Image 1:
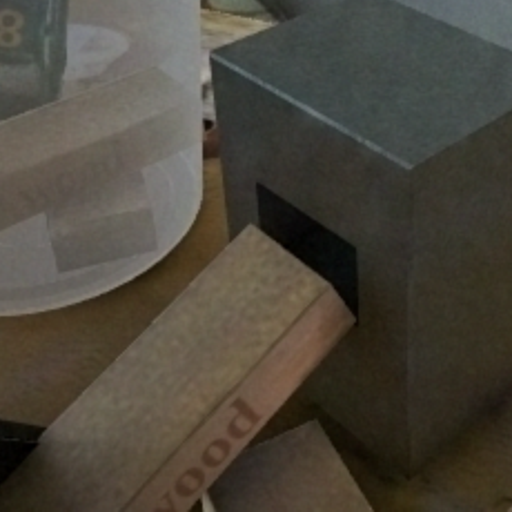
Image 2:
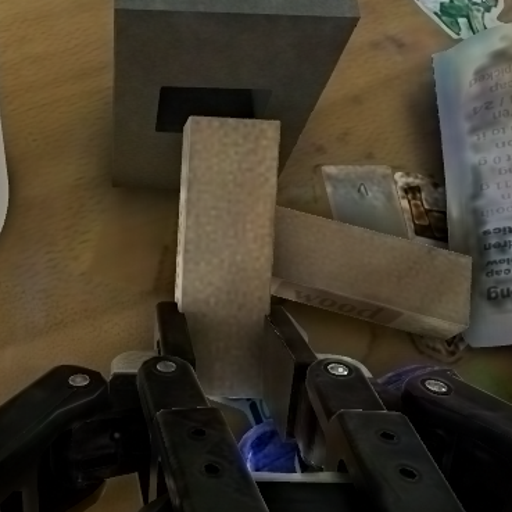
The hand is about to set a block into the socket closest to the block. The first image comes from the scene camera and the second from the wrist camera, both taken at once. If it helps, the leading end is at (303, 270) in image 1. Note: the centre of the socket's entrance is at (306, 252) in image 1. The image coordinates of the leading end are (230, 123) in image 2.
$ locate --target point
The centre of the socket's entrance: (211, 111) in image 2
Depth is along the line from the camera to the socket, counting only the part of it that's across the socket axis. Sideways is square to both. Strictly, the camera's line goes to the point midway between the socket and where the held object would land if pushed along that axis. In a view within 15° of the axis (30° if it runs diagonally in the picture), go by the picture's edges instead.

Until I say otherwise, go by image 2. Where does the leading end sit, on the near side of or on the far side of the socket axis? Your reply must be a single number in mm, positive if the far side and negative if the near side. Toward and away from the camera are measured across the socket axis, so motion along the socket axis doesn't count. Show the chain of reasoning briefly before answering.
Image 2: leading end at (230, 123), socket at (211, 111)
Image 1: leading end at (303, 270), socket at (306, 252)
Let g be the gap along the axis, d the offset away from image 2's camera, and s the offset to the right in image 2
s ≈ 5.1 mm
In image 2 it looks 3.5 mm out along the axis: 0.79 g + 0.61 d - 0.01 s = 3.5
In image 1 it looks 2.7 mm across the axis (down is positive): 0.83 d + 0.56 s = 2.7
Solving: g = 4.6 mm, d = -0.2 mm
=> -0.2

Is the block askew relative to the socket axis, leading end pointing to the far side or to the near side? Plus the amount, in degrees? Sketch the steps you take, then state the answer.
If it were straight, the block would be seen about 54° from end-on
It's seen about 78° from end-on
Its rear end leans 78 - 54 = 24° to the far side, so its leading end points to the near side
=> 24 degrees to the near side

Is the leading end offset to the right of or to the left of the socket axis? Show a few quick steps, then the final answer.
Leading end at (230, 123), socket at (211, 111)
Gap along the axis ≈ 4.7 mm
Pushed straight in, it lands at (229, 109)
Its miss has a component of 18.3 px right
Scale that way ≈ 3.58 px/mm
Offset = 18.3 / 3.58 = 5.1 mm
=> Right

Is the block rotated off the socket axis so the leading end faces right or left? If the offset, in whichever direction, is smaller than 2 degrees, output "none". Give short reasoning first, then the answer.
Leading end at (230, 123)
50 mm back along its center line: (220, 301)
If it were straight, that would be at (243, 291)
The difference has a component of 23.7 px left
At about 3.84 px/mm, that's 23.7 / 3.84 = 6.2 mm
Its rear end leans asin(6.2 / 50) = 7° that way, so its leading end points right
=> Right
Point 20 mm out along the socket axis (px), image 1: (223, 302)
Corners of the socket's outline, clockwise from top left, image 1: (255, 180), (356, 247), (358, 328), (262, 257)
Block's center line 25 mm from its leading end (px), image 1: (209, 371)
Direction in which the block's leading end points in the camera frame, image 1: [0.65, -0.68, 0.35]
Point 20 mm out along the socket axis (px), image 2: (214, 172)
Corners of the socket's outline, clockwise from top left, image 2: (160, 86), (273, 89), (255, 134), (154, 132)
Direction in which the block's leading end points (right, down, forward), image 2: [0.05, -1.00, -0.04]
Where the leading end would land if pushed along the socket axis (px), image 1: (322, 259)

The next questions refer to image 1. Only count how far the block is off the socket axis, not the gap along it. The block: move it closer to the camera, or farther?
Farther

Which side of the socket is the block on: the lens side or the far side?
the lens side
